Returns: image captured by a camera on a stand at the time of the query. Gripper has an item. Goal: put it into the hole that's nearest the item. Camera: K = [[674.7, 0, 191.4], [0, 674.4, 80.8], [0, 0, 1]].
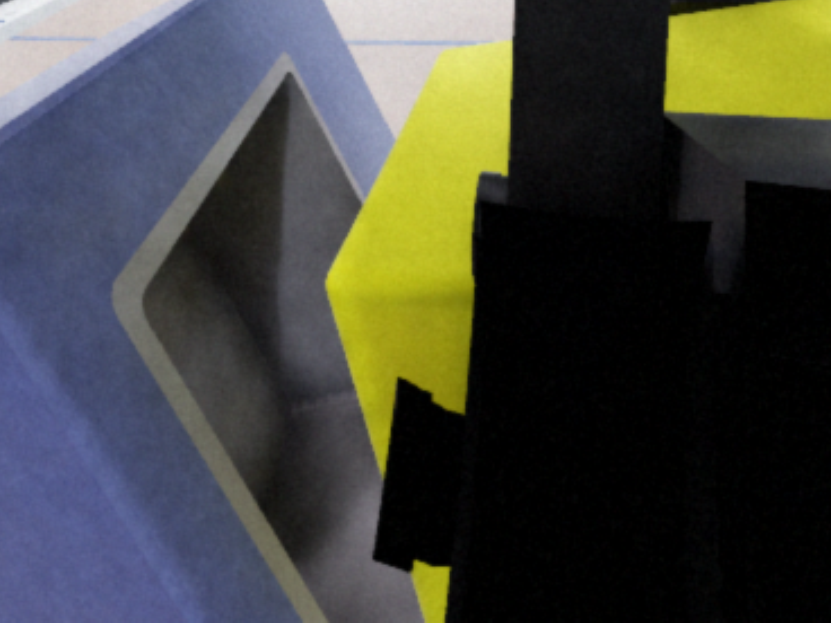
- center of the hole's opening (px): (352, 354)
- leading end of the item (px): (446, 338)
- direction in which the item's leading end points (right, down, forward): [-0.83, 0.13, 0.54]
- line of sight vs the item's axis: 76.1 deg
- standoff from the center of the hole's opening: 11 mm
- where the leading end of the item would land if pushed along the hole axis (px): (354, 358)

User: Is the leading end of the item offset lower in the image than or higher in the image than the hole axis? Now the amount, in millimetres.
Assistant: 0 mm

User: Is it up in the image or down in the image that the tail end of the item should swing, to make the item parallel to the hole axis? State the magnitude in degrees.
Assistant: 15.5 deg up

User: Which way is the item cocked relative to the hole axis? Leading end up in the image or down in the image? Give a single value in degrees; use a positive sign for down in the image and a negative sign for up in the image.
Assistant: -15.5
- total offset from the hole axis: 0 mm
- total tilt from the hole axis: 15.5 deg
